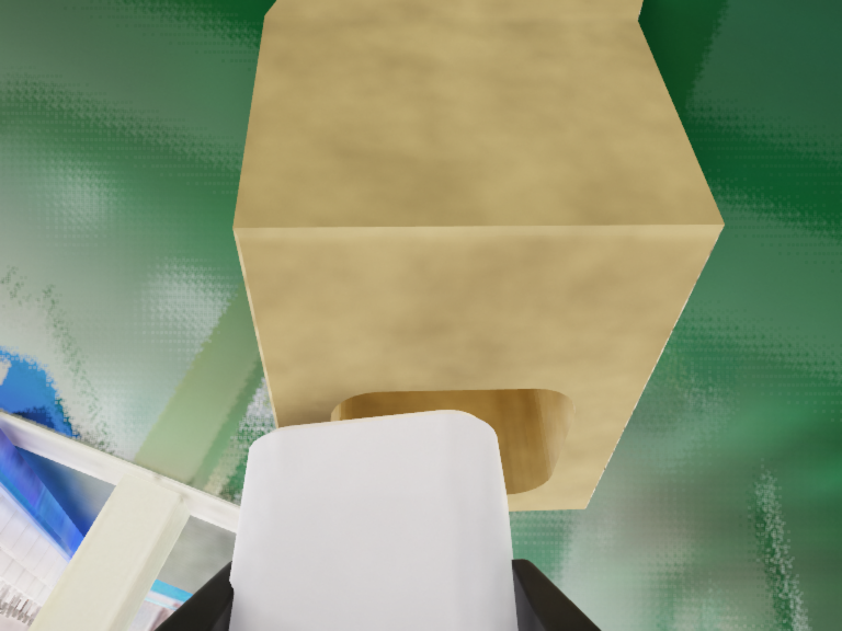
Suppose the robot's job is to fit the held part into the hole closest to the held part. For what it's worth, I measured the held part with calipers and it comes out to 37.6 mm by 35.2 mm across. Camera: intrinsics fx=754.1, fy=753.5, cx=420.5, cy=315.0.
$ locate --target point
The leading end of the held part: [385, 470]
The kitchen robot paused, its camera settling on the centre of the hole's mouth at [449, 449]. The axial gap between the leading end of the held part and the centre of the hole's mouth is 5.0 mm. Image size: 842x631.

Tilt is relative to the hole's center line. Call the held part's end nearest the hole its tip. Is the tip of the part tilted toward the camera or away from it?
away

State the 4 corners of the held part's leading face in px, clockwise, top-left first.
[240, 425], [488, 399], [506, 507], [304, 526]

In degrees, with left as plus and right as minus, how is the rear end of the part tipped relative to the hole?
+2°

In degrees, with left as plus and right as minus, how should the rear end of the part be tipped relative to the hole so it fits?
-2°

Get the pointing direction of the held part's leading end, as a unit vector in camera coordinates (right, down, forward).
[-0.02, -0.76, 0.65]

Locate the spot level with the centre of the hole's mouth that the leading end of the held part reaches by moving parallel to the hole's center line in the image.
[384, 443]

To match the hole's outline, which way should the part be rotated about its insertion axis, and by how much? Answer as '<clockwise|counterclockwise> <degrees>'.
clockwise 11

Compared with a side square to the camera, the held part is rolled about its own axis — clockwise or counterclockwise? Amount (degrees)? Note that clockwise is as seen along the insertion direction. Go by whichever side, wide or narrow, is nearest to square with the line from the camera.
12° counterclockwise

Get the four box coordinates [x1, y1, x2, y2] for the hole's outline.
[330, 388, 575, 498]

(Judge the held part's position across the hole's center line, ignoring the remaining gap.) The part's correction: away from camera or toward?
Away from the camera.
